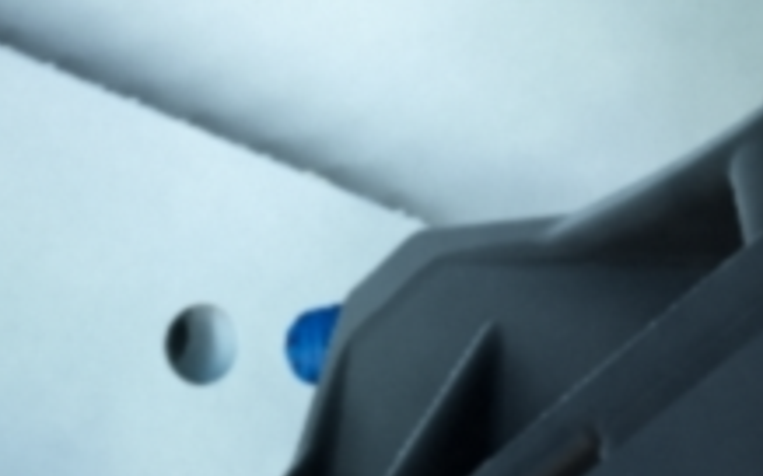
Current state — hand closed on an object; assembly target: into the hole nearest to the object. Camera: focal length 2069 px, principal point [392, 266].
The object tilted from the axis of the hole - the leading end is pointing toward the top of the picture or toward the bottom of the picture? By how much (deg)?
Can't tell exactly from this view: somewhere between 3° down and 31° down. A closer look or another angle would help.
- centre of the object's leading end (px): [315, 347]
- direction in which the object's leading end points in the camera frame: [-0.58, 0.14, 0.80]
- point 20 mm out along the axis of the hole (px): [284, 359]
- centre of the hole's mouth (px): [203, 344]

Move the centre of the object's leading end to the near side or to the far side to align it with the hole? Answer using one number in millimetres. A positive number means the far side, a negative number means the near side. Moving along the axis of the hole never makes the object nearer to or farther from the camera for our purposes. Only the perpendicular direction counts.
-3

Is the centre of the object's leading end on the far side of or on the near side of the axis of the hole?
far side
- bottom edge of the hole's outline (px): [196, 383]
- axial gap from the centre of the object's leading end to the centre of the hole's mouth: 20 mm
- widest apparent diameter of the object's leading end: 75 px
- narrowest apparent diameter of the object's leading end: 62 px
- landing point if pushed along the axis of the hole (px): [231, 333]

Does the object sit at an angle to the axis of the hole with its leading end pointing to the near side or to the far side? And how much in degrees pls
Unclear from this view: somewhere between 25° to the near side and 2° to the far side. I'd look again from closer, or from another side.
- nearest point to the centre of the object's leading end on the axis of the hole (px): [285, 359]
